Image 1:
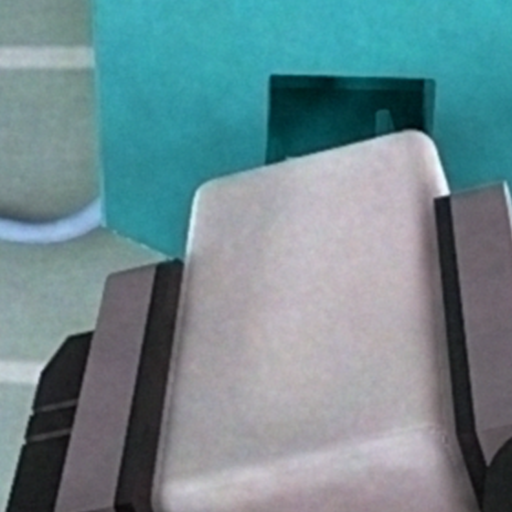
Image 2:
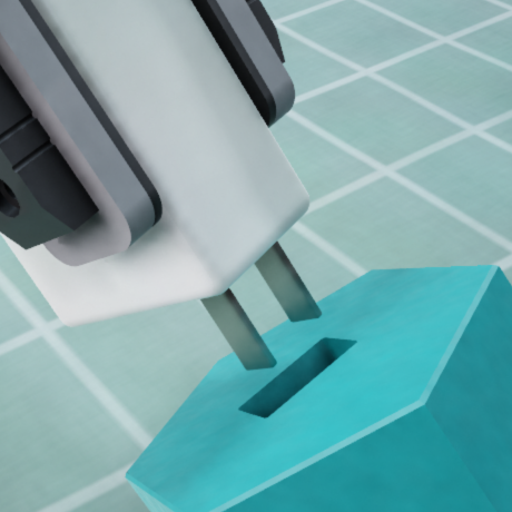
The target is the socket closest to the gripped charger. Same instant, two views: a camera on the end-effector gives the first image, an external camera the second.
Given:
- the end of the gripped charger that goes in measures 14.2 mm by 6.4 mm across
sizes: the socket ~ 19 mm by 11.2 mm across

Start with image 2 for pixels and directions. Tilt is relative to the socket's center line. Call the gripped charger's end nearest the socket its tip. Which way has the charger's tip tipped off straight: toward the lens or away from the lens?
Away from the lens, by 3°.
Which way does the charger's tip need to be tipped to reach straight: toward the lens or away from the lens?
Toward the lens, by 3°.
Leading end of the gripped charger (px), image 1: (334, 146)
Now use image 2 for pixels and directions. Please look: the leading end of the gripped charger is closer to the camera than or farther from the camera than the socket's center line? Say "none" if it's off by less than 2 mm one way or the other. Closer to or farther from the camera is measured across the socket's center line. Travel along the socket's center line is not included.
none
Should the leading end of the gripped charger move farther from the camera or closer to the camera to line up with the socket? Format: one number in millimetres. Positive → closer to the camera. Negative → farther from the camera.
+1.1
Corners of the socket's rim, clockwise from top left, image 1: (267, 73), (437, 78), (430, 160), (266, 156)
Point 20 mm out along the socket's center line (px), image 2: (224, 272)
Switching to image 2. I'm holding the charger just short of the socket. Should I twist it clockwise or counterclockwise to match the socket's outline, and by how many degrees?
Clockwise, 19 degrees.
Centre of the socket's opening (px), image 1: (350, 118)
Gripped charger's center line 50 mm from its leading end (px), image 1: (329, 433)
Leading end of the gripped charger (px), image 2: (285, 342)
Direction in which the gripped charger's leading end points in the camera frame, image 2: [0.55, 0.81, 0.21]
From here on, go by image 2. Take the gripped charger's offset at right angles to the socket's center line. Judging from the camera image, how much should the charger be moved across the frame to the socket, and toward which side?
1.5 mm toward the left
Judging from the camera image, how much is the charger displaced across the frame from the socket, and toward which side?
1.5 mm toward the right
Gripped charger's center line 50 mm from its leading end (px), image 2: (109, 66)
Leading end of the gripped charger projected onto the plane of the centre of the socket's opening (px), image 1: (334, 121)
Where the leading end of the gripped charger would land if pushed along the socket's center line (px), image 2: (303, 368)
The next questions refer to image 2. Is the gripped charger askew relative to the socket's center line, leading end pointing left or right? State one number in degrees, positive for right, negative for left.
-2
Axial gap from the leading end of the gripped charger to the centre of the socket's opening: 5.1 mm
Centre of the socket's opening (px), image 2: (296, 376)
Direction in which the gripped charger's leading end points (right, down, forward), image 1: [0.05, -0.52, 0.86]
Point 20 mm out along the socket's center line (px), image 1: (352, 221)
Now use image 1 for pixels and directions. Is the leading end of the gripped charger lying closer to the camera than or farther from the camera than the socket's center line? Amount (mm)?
Farther, 0.4 mm
